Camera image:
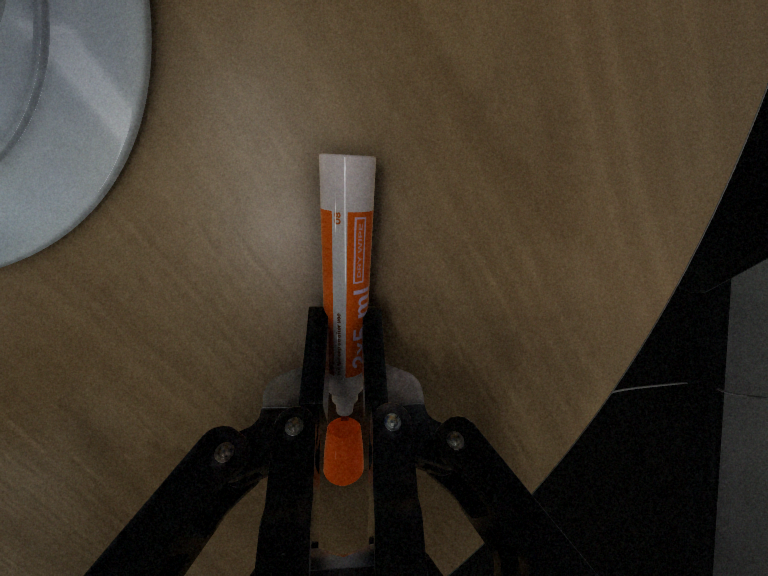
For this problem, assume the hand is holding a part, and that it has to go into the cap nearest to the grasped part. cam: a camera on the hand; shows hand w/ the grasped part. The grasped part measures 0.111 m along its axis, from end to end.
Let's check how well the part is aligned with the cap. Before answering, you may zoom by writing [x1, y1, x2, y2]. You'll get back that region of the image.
[300, 360, 400, 460]
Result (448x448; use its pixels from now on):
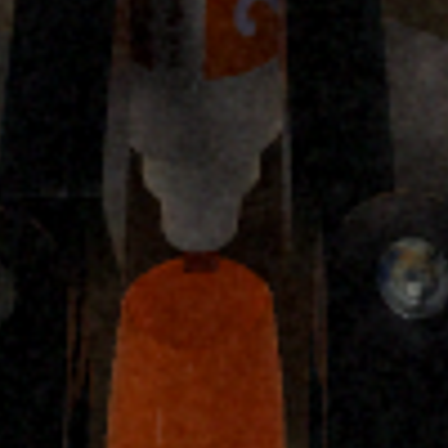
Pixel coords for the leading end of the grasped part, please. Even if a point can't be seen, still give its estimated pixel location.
(199, 265)
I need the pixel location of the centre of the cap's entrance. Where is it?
(197, 303)
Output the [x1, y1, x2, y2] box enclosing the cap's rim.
[133, 260, 262, 349]
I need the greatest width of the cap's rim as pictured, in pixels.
129 px
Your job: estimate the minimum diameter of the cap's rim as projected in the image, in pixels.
89 px
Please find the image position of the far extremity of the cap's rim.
(198, 260)
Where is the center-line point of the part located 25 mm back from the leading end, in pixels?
(202, 58)
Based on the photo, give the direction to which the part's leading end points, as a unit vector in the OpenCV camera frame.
[-0.05, 0.93, 0.37]
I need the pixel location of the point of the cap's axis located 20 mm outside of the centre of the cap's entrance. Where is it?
(200, 129)
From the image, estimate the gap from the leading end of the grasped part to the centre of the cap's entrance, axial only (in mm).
2.8 mm
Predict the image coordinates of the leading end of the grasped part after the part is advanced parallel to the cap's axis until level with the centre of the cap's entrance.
(199, 289)
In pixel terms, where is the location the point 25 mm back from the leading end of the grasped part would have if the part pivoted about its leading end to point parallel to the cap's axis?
(203, 45)
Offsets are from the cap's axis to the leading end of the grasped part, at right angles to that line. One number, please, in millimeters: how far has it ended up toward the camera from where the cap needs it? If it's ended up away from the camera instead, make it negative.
-2.1 mm
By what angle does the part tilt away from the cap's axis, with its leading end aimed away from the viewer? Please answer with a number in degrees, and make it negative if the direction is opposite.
5
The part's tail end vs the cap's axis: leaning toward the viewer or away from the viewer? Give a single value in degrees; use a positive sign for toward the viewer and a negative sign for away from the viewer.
5
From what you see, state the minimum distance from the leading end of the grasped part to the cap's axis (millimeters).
2.1 mm
